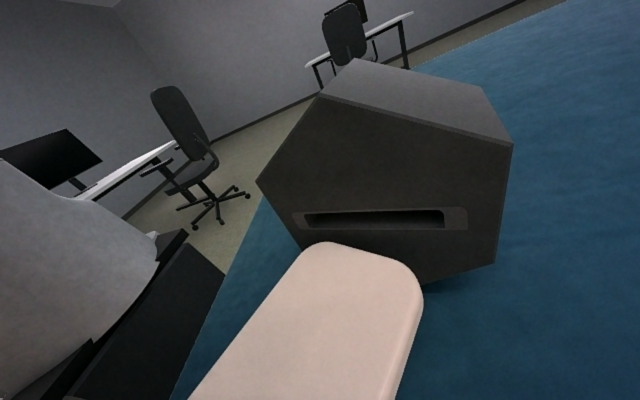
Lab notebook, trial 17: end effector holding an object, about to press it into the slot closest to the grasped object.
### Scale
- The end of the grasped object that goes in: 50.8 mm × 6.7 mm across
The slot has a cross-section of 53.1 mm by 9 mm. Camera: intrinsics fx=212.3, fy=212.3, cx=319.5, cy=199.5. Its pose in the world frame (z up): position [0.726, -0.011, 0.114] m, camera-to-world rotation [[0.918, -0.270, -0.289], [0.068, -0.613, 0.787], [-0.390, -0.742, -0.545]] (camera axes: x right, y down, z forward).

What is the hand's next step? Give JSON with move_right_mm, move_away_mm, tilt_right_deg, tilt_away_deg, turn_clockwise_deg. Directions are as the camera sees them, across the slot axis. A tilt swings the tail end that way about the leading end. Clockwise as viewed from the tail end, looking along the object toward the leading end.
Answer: {"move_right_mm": -2.1, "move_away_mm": -11.2, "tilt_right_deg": 15, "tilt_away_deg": -5, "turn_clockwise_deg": 2}

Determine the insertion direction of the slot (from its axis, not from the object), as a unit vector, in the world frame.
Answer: [0.29, 0.96, 0.00]

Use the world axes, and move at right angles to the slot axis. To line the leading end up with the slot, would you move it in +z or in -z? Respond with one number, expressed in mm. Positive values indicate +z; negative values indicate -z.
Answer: 11.1

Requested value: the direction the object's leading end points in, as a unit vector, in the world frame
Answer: [0.53, 0.85, -0.03]

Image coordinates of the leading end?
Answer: [362, 252]

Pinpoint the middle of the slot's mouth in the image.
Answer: [364, 220]

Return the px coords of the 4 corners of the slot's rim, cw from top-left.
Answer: [301, 213], [443, 208], [445, 228], [310, 227]

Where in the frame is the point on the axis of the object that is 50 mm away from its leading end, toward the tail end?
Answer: [278, 396]

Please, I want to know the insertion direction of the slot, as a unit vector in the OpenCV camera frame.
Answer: [0.33, -0.66, 0.67]

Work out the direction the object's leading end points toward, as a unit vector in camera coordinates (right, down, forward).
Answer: [0.55, -0.64, 0.53]

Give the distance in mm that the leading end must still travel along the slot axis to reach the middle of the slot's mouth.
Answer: 7.1 mm

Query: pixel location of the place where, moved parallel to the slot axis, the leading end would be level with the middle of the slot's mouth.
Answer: [365, 238]
